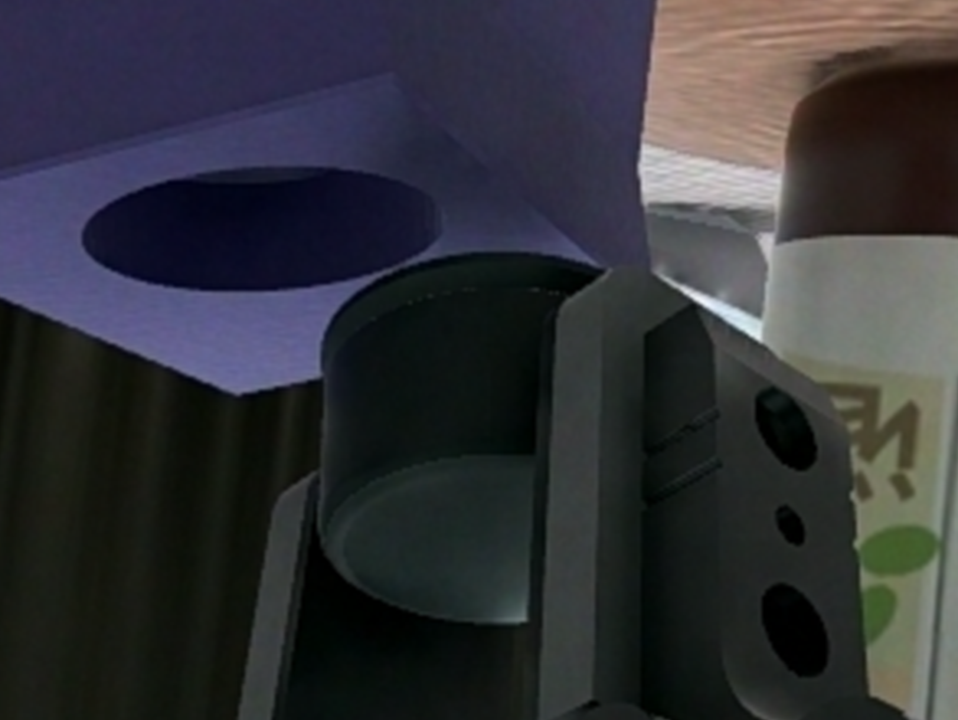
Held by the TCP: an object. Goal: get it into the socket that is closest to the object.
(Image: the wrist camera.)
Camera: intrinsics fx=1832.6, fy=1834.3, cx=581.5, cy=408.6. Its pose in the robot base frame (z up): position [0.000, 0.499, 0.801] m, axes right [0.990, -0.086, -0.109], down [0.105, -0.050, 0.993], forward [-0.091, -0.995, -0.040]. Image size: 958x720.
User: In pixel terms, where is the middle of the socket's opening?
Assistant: [266, 234]
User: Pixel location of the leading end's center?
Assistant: [500, 359]
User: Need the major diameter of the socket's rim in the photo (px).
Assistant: 364 px
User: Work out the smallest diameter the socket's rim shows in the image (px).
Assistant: 125 px
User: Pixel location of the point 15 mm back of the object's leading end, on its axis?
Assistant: [501, 517]
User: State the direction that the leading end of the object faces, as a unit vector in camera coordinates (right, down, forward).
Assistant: [-0.03, -0.84, 0.54]
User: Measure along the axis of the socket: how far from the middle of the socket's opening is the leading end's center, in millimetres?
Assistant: 13.2 mm
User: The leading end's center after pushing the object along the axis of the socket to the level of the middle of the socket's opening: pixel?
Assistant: [484, 210]
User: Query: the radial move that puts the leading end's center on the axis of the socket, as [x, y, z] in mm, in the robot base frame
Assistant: [-18.1, 1.7, 4.1]
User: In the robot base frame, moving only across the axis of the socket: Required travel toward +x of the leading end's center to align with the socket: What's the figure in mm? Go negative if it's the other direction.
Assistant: -18.1
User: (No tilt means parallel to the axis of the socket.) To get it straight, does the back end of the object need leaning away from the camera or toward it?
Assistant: Away from the camera
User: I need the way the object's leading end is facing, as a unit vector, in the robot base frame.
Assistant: [-0.17, -0.49, -0.86]
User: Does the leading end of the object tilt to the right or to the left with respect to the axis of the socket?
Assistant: right
